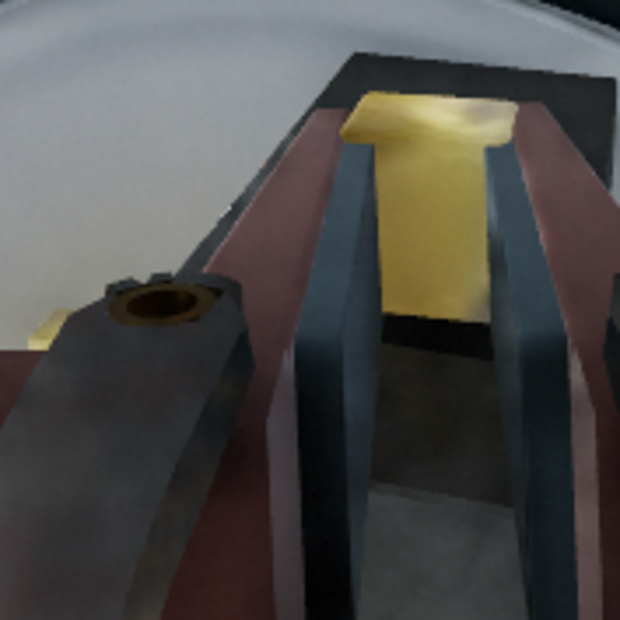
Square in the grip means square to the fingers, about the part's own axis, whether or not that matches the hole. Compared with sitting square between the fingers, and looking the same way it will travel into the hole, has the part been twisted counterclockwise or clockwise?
clockwise

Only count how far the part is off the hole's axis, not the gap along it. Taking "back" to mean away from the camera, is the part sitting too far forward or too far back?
too far forward

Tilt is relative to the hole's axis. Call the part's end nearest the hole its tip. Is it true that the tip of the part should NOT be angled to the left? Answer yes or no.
no
